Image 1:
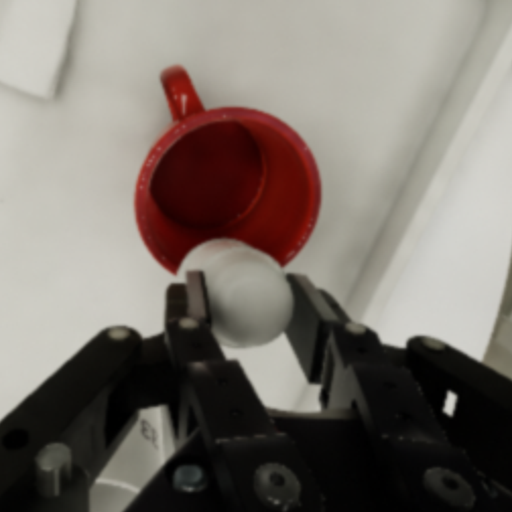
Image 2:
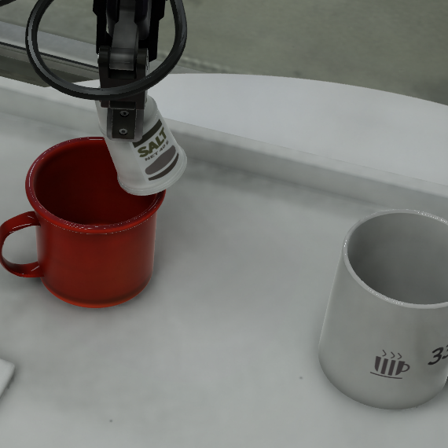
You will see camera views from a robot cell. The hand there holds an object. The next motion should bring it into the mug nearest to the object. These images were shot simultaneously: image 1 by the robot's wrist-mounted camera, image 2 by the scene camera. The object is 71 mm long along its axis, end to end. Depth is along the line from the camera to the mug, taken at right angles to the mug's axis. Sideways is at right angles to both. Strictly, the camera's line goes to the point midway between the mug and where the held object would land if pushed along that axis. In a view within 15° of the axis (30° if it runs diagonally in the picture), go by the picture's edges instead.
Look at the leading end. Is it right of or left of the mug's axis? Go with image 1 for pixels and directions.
left
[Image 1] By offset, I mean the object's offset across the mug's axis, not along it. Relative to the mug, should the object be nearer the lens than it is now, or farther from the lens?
Nearer
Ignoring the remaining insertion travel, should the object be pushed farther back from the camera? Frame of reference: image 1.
No.
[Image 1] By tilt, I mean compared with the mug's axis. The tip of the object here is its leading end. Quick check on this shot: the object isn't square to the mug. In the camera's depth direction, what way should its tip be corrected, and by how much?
Toward the camera, 19.1°
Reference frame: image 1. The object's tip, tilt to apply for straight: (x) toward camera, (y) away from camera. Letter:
x
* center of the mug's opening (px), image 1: [230, 204]
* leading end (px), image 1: [223, 286]
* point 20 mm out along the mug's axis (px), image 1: [239, 216]
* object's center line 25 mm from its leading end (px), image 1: [232, 291]
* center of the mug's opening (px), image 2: [96, 180]
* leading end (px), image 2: [152, 169]
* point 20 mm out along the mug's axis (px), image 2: [96, 157]
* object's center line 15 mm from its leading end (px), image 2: [144, 152]
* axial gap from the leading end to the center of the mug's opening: 16 mm
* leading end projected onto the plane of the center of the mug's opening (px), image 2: [151, 187]
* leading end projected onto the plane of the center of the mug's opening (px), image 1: [218, 273]
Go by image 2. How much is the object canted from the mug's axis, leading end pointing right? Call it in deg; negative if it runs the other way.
20.6
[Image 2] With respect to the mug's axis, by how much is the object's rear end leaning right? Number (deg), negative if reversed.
-20.6
